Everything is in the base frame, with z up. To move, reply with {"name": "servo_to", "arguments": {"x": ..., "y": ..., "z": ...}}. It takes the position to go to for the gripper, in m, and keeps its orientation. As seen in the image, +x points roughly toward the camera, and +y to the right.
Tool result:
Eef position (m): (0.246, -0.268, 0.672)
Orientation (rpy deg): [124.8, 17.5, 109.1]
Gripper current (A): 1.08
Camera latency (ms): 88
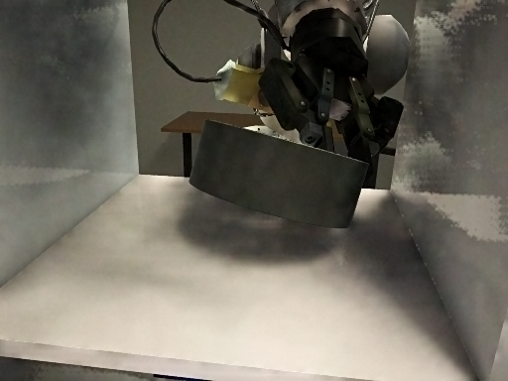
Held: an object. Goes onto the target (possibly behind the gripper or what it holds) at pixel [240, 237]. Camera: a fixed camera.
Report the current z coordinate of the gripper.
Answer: 0.672
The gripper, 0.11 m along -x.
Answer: {"name": "servo_to", "arguments": {"x": 0.136, "y": -0.268, "z": 0.672}}
